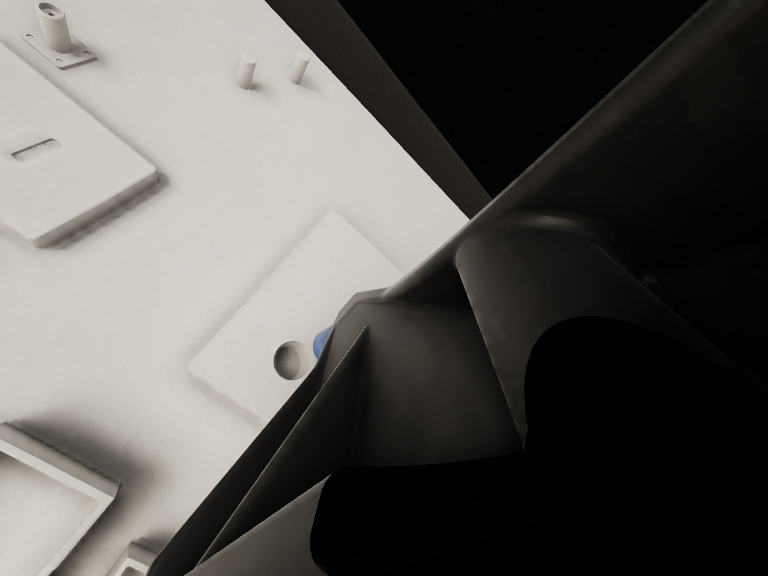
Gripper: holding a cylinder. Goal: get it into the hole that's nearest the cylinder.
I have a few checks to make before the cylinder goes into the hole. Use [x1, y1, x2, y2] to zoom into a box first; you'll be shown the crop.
[250, 310, 370, 430]
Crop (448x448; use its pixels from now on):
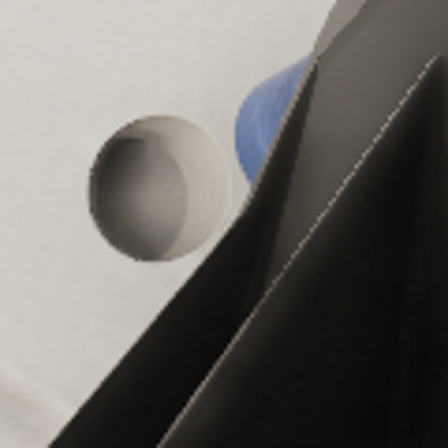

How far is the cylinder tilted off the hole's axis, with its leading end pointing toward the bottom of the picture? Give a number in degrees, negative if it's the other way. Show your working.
Leading end at (297, 142)
10 mm back along its center line: (334, 125)
If it were straight, that would be at (336, 126)
The difference has a component of 1.6 px toward the top of the picture
At about 9.42 px/mm, that's 1.6 / 9.42 = 0.2 mm
Its rear end leans asin(0.2 / 10) = 1° that way, so its leading end points toward the bottom of the picture
So: 1

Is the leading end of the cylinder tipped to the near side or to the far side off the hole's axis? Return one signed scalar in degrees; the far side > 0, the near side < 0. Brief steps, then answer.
Leading end at (297, 142)
10 mm back along its center line: (334, 125)
If it were straight, that would be at (336, 126)
The difference has a component of 0.8 px to the near side
At about 8.46 px/mm, that's 0.8 / 8.46 = 0.1 mm
Its rear end leans asin(0.1 / 10) = 1° that way, so its leading end points to the far side
So: 1

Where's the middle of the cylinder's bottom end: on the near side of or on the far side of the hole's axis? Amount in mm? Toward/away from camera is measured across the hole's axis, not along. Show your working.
Leading end at (297, 142), hole at (161, 186)
Gap along the axis ≈ 13.6 mm
Pushed straight in, it lands at (251, 160)
Its miss has a component of 93.4 px to the far side
Scale that way ≈ 8.17 px/mm
Offset = 93.4 / 8.17 = 11.4 mm
So: 11.4 mm to the far side
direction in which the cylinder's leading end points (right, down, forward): [-0.54, 0.33, 0.77]
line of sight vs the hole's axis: 19°
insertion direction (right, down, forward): [-0.55, 0.32, 0.77]
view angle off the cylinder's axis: 25°
